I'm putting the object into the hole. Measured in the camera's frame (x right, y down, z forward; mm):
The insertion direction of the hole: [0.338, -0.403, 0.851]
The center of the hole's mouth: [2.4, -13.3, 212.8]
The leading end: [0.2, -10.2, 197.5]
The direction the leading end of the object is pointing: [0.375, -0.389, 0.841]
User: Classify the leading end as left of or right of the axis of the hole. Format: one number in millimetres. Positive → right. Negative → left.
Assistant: 3.0
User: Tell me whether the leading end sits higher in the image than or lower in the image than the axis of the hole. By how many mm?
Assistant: 3.7 mm higher
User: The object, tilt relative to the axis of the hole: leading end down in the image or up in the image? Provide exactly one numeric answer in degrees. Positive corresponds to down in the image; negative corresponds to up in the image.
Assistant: 0
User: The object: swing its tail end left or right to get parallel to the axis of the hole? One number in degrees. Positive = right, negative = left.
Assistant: 2
